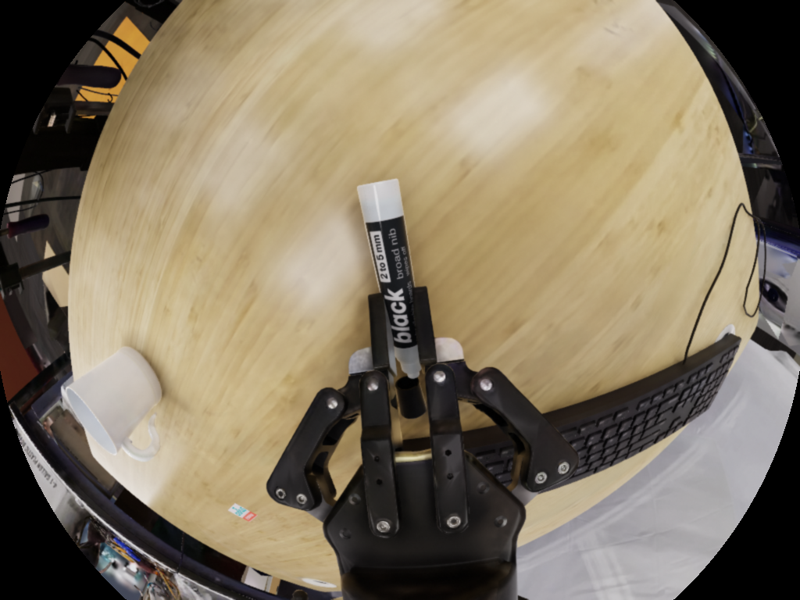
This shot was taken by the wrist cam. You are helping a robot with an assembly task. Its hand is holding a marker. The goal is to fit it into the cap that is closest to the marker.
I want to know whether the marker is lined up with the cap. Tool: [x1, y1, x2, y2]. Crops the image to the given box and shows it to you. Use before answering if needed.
[380, 320, 480, 420]
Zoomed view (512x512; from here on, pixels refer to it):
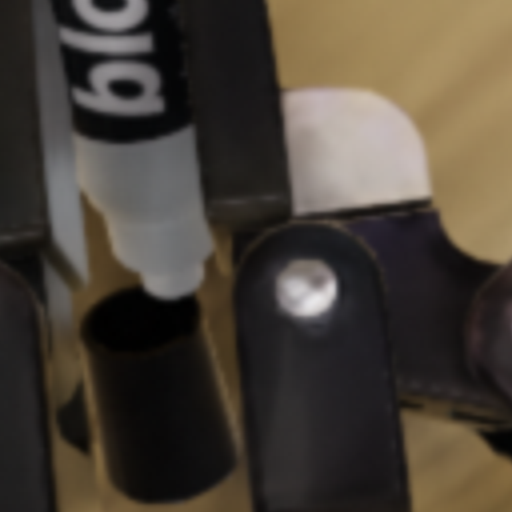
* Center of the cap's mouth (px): [140, 319]
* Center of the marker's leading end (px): [183, 327]
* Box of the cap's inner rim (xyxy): [88, 287, 192, 353]
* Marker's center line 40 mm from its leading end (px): [128, 36]
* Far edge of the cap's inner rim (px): [134, 289]
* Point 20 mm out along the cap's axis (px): [109, 185]
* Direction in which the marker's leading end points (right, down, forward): [0.17, 0.89, 0.42]
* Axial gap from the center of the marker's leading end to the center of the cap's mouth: 4.7 mm
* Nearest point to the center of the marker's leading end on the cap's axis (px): [133, 289]
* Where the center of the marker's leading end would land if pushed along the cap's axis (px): [189, 357]

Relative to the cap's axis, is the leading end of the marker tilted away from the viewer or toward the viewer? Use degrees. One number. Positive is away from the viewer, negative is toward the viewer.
5

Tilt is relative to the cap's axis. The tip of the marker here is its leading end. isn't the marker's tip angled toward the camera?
no

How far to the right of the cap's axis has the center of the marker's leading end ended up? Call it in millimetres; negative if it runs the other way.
4.8

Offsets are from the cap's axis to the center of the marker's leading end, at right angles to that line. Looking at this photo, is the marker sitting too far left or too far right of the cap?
It's sitting too far right.

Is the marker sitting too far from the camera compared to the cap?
No

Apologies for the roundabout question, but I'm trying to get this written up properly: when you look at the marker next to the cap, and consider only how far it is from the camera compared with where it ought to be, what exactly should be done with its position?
Move it farther from the camera
